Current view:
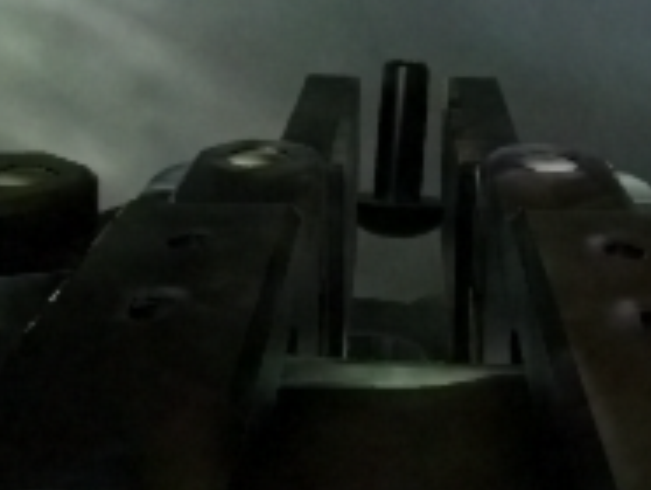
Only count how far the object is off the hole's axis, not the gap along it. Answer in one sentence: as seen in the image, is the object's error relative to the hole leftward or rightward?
Its error is rightward.
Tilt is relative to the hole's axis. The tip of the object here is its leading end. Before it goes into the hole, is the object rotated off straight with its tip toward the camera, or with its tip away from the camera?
It's rotated with its tip toward the camera.
